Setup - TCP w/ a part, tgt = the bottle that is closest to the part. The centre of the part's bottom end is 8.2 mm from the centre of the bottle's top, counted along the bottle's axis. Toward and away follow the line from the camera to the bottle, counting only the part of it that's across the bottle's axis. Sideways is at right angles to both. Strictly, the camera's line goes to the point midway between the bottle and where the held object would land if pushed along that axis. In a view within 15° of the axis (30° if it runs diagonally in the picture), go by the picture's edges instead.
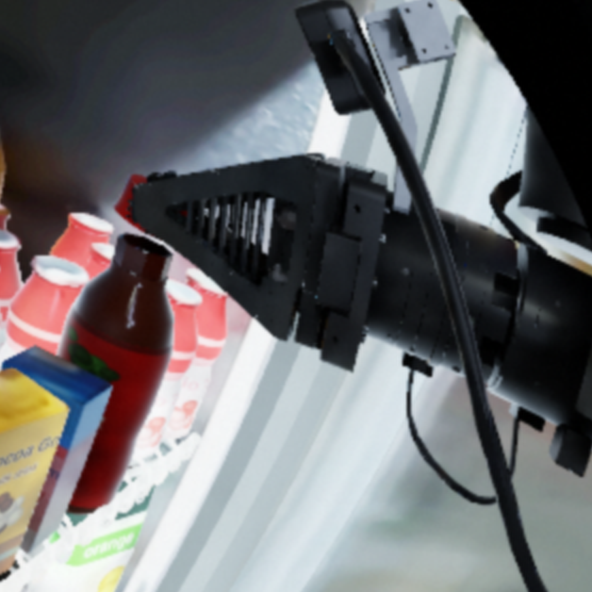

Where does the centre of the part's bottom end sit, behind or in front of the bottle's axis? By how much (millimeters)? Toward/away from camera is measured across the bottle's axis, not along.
Unclear from this view: probably between 2.0 mm in front and 13.0 mm behind. I'd look again from closer, or from another side.

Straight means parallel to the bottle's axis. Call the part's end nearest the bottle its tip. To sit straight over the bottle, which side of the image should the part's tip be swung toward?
Right

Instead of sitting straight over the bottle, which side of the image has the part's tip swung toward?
Left

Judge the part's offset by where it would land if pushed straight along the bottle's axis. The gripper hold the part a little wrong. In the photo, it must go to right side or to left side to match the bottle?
Right side

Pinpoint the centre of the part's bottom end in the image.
[146, 222]

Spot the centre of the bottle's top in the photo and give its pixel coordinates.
[145, 244]

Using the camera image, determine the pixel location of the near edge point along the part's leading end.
[143, 232]

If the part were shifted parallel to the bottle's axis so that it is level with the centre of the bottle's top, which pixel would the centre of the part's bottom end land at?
[141, 240]
